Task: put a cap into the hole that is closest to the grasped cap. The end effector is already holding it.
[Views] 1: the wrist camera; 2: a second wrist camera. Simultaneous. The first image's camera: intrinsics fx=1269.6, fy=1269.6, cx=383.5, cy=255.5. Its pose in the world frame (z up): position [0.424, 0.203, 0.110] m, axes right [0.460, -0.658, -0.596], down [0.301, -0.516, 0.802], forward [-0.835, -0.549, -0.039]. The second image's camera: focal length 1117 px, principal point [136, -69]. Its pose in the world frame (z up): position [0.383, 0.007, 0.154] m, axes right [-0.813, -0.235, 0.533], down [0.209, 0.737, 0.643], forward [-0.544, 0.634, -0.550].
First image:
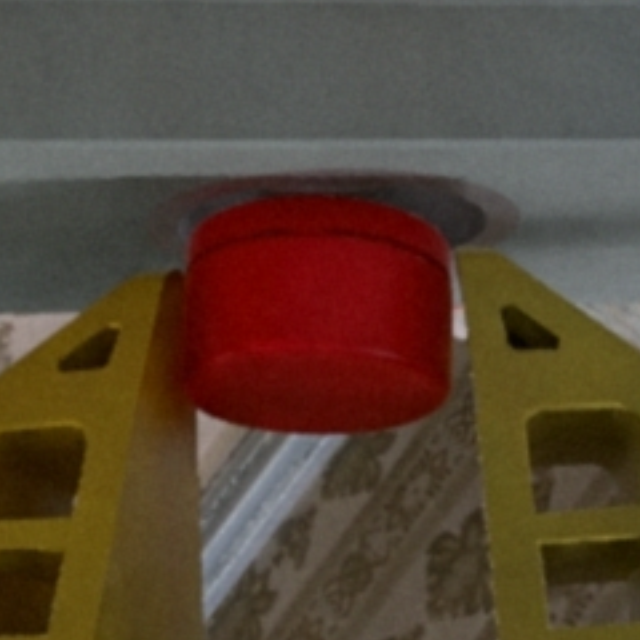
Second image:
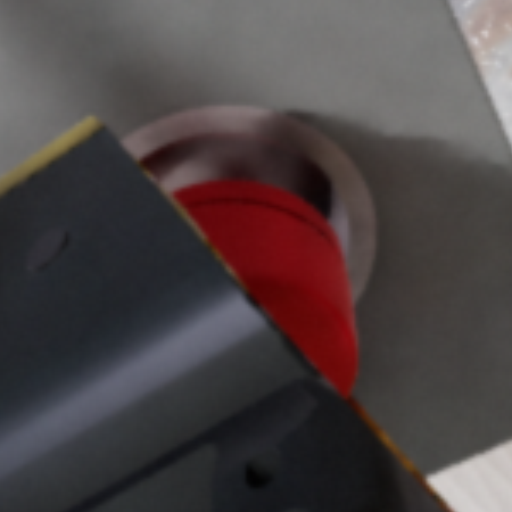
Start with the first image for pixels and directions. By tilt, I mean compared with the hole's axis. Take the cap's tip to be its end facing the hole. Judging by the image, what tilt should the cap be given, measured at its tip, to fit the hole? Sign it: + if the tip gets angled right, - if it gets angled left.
-3°
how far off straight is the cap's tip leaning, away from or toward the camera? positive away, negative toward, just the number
+10°
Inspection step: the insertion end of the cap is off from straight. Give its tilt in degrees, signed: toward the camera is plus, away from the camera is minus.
-10°
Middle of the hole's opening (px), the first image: [331, 230]
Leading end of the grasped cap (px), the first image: [318, 255]
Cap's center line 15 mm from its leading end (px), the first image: [314, 382]
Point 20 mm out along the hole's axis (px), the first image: [337, 407]
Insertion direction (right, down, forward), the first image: [-0.04, -0.96, 0.26]
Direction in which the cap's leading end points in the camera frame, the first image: [0.00, -0.91, 0.42]
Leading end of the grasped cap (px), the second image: [230, 268]
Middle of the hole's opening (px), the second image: [219, 249]
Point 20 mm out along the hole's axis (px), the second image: [243, 349]
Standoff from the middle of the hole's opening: 2.8 mm
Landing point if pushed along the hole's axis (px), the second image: [227, 256]
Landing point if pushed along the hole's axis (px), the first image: [317, 231]
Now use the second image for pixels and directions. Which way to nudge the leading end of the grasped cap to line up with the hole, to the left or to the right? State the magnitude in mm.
Left, 0.8 mm
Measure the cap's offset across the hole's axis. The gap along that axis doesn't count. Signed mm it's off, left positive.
-0.8 mm
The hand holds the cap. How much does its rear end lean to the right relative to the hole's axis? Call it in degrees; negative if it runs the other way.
-8
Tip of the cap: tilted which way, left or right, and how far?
8° to the right
